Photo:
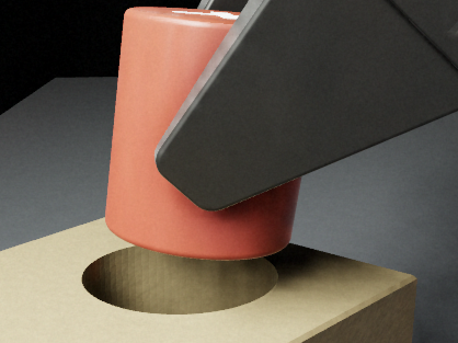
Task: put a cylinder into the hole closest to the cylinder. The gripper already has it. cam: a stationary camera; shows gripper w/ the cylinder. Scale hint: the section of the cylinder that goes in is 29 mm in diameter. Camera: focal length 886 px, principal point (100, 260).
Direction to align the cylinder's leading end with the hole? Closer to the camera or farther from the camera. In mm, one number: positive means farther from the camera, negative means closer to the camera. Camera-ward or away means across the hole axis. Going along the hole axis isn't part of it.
0.9
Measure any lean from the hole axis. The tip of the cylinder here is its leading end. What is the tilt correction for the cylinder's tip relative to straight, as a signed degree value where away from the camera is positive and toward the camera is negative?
+2.4°
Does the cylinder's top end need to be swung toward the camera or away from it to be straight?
The top end needs to be swung toward the camera.
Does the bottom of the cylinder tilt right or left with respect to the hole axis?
left
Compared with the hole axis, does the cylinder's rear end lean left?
no
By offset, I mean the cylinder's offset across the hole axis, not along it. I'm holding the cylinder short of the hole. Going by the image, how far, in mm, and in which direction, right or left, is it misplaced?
2.9 mm, right
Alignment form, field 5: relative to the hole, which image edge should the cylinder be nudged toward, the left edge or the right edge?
Left edge
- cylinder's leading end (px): (197, 231)
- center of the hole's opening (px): (178, 274)
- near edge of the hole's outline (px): (178, 314)
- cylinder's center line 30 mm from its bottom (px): (219, 30)
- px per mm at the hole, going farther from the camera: 2.3
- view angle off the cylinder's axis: 73.7 degrees
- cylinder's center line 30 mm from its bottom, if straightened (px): (195, 31)
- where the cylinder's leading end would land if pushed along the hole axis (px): (197, 276)
